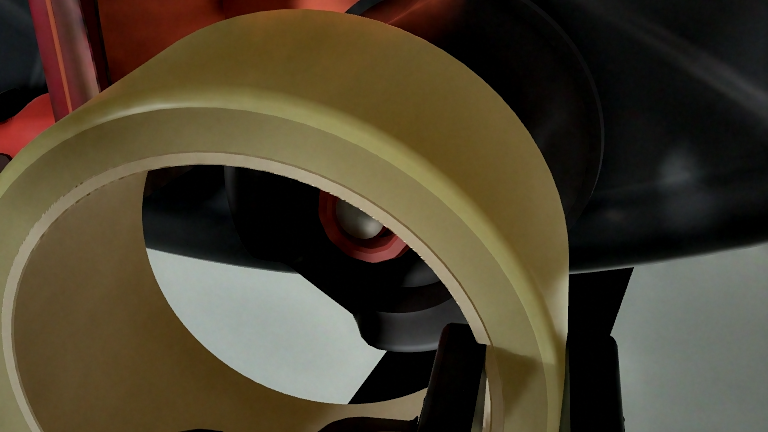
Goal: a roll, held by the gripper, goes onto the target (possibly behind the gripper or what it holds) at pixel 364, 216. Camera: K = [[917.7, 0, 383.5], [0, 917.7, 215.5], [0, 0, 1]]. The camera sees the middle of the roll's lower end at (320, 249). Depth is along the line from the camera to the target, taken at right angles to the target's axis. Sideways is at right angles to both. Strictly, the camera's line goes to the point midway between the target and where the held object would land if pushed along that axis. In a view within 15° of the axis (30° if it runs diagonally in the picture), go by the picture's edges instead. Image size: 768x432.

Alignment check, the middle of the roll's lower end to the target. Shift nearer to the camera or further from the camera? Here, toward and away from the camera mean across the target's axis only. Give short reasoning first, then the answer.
Leading end at (320, 249), target at (364, 216)
Gap along the axis ≈ 12.5 mm
Pushed straight on, it lands at (346, 224)
Its miss has a component of 18.7 px further from the camera
Scale that way ≈ 3.88 px/mm
Offset = 18.7 / 3.88 = 4.8 mm
=> Nearer
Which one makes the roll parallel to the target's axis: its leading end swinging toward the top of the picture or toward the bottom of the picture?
Down
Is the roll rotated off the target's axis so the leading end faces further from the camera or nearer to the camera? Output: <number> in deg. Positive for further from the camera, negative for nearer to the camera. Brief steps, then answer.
If it were straight, the roll would be seen about 37° from end-on
It's seen about 31° from end-on
Its back end leans 37 - 31 = 6° nearer to the camera, so its leading end points further from the camera
=> 6
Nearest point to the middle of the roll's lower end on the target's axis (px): (339, 240)
